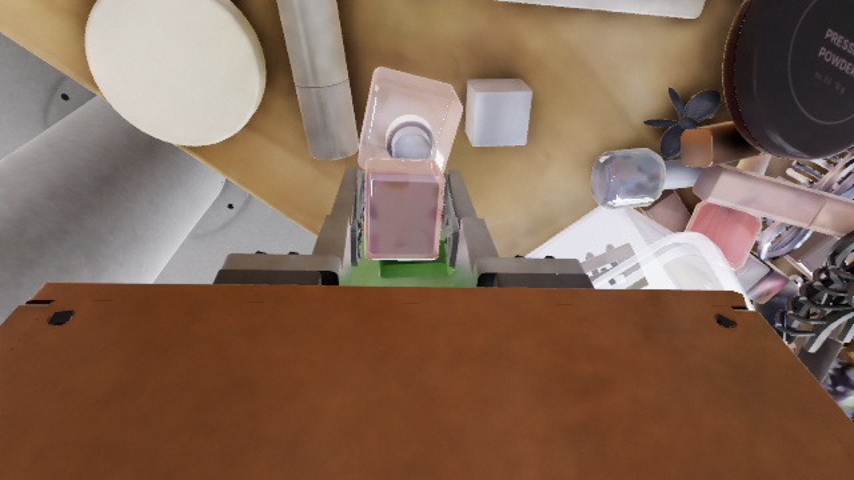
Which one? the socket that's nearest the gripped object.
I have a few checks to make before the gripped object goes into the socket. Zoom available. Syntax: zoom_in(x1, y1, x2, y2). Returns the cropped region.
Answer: zoom_in(290, 110, 540, 360)
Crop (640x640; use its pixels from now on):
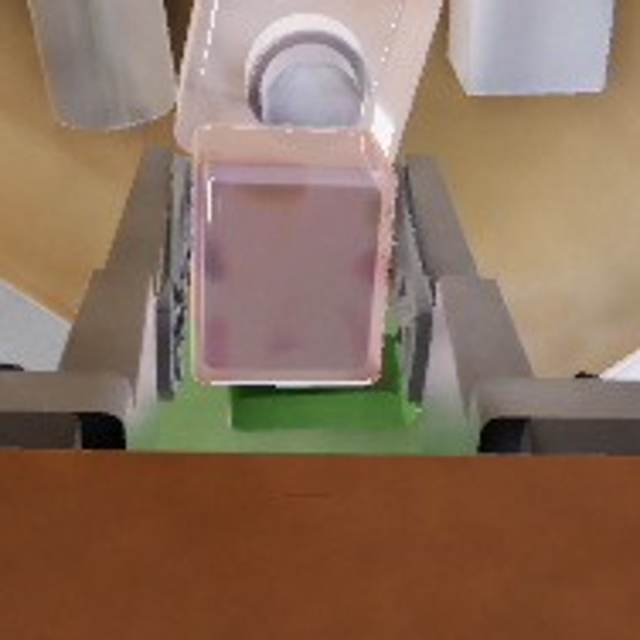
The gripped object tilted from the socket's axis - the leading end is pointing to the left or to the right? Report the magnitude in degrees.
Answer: left, 4°
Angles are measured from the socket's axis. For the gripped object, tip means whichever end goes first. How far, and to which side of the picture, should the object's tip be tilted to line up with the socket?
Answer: 4° to the right
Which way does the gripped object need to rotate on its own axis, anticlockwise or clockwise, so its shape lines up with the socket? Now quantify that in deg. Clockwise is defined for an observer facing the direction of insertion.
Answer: clockwise, 2°
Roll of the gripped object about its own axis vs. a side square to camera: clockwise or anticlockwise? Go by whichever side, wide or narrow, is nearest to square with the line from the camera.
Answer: anticlockwise
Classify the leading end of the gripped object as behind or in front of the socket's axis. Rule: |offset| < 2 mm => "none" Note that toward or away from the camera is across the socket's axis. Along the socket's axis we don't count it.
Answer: in front
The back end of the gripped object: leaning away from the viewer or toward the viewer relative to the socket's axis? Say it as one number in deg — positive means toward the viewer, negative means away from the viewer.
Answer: -7
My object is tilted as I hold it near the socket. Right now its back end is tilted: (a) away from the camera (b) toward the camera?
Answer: a
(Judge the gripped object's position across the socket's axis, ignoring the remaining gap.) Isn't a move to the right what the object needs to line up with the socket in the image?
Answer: Yes
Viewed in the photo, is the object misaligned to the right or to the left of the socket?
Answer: Left
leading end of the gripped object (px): (281, 352)
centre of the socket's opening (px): (319, 379)
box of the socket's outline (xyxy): [227, 333, 420, 432]
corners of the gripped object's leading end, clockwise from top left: (190, 319), (359, 321), (381, 389), (190, 388)
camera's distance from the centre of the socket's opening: 20.1 cm
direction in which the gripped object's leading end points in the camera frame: [-0.07, 0.91, 0.42]
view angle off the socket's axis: 56°
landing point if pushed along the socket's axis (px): (282, 409)
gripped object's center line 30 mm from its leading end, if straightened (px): (275, 176)
